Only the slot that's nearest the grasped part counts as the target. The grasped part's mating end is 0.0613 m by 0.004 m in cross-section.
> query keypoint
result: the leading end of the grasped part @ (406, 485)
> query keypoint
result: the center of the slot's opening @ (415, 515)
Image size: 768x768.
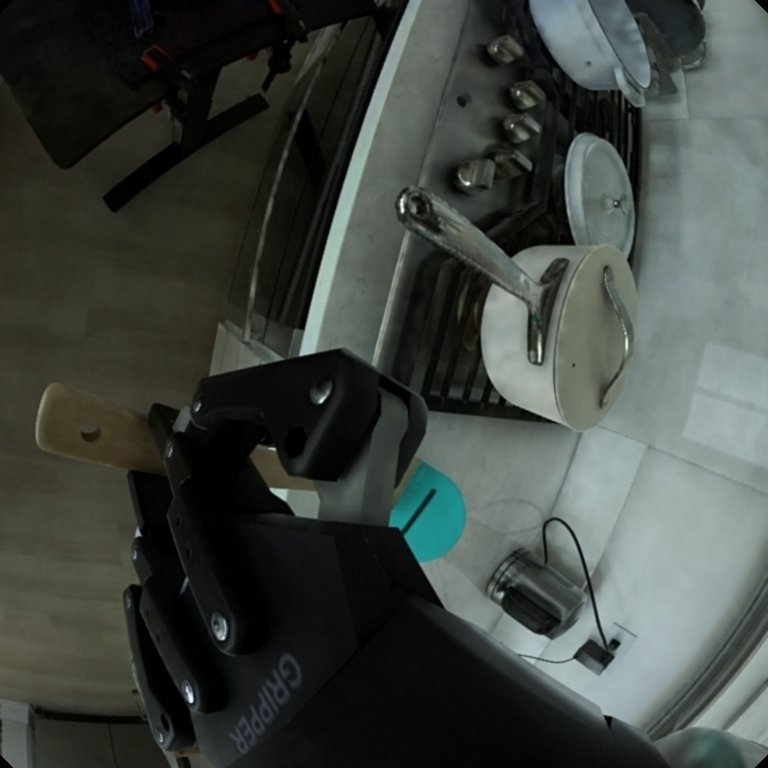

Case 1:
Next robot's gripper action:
Swing the grasped part's rear end 15 deg right, pivoting on its leading end. Twist it 4 deg clockwise, as seen from its rear end. Move the grasped part 7 mm right and 29 mm down in the image. Then slide it straight in.
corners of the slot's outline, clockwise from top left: (432, 487), (436, 490), (399, 541), (394, 538)
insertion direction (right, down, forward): [0.22, 0.29, 0.93]
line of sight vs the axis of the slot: 8 deg
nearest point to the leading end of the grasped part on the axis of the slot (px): (414, 515)
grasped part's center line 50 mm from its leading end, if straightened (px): (396, 484)
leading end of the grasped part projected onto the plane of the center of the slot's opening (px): (408, 485)
